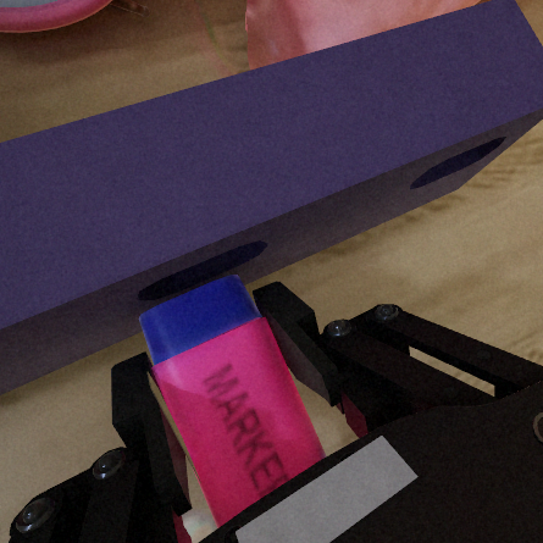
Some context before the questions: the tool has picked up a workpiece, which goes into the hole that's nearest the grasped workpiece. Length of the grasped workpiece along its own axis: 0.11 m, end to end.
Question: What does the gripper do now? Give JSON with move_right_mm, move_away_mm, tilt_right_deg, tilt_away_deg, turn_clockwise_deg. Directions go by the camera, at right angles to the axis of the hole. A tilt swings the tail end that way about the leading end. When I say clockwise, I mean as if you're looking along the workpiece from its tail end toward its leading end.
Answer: {"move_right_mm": 5.2, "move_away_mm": -5.9, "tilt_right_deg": 0, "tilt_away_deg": 0, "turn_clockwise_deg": 0}

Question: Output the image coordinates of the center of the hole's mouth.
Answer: (206, 271)

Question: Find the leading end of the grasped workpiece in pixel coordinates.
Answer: (190, 296)

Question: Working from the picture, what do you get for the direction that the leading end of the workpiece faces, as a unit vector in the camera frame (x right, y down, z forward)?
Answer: [-0.45, -0.89, 0.10]

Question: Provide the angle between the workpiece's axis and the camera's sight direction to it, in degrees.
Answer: 80

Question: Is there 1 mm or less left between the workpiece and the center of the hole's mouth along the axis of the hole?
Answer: No

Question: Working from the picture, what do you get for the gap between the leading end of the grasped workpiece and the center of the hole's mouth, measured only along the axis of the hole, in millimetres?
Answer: 2.8

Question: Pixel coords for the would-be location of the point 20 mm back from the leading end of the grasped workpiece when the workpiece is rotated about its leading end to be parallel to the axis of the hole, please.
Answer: (227, 376)

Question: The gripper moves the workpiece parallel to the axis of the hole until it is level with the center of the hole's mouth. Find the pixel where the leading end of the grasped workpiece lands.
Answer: (185, 285)
